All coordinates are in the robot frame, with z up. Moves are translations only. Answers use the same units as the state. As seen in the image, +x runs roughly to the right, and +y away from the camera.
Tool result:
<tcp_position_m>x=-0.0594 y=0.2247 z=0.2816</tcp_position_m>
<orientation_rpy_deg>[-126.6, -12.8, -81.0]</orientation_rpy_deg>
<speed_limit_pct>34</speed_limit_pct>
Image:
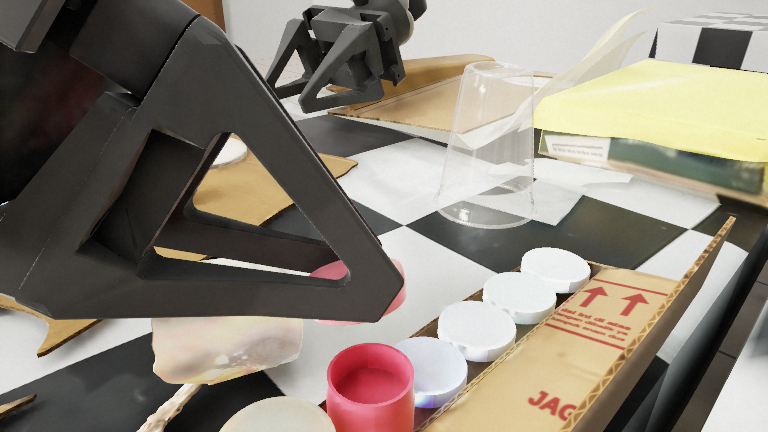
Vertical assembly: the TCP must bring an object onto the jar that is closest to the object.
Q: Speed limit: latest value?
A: 34%

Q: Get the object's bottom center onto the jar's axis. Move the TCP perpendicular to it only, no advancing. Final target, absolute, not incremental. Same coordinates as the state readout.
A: x=-0.0557 y=0.2086 z=0.2816
